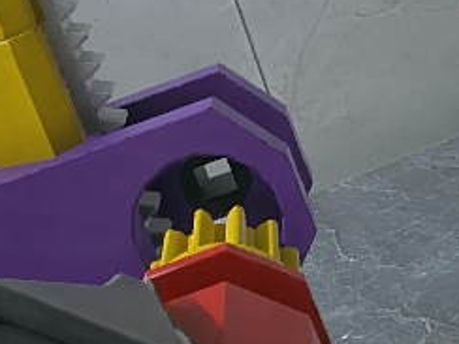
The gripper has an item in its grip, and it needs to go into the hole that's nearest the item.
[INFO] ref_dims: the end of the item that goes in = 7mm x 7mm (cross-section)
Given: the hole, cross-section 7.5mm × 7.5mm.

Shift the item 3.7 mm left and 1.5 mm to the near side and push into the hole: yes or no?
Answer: Yes. It's already straight, so go ahead.
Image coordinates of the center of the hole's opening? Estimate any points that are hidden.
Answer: (215,179)
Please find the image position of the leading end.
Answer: (228,227)
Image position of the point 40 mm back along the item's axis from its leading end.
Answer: (225,319)
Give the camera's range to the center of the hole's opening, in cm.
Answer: 27.1 cm
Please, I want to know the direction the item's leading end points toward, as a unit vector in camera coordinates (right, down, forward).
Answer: [-0.02, -0.24, 0.97]
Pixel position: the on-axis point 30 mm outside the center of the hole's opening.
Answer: (208,232)
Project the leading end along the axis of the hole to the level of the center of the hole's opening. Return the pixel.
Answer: (232,188)
